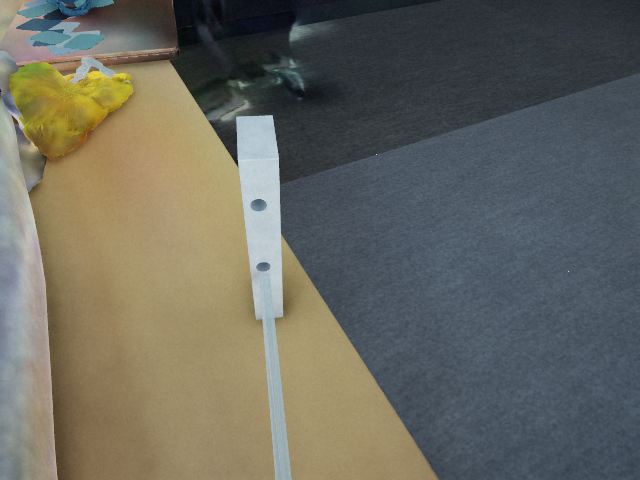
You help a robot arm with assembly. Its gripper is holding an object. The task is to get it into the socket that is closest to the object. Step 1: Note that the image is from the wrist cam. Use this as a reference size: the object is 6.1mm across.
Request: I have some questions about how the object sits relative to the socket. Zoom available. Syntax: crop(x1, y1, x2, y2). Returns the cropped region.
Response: crop(210, 240, 310, 340)
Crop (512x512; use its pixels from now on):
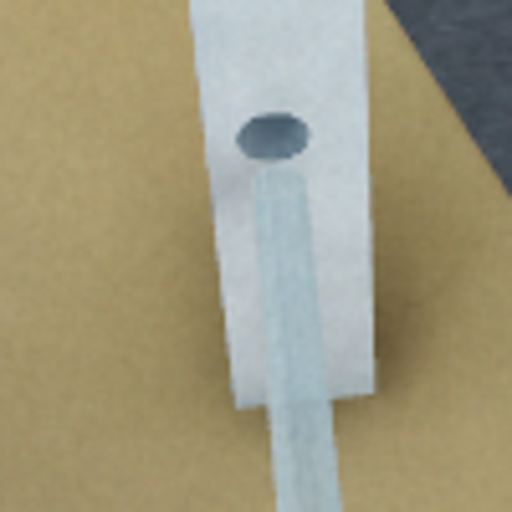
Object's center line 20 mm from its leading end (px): [292, 330]

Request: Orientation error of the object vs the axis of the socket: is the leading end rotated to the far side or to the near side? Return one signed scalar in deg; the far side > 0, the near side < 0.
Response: 1

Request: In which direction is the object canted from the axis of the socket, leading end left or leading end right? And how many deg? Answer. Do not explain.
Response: Left, 1 degree
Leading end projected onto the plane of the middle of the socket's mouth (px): [276, 158]
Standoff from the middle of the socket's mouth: 3.6 mm

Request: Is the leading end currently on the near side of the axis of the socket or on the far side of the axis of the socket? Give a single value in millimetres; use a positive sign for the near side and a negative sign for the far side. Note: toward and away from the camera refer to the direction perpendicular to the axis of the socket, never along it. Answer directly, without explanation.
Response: -3.6
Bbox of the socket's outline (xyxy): [235, 113, 310, 161]
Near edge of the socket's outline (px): [271, 113]
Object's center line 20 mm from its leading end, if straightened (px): [290, 333]
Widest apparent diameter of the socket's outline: 75 px
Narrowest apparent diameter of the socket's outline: 48 px
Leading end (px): [278, 183]
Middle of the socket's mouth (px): [273, 137]
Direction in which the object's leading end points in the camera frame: [-0.16, -0.70, 0.69]
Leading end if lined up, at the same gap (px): [275, 162]
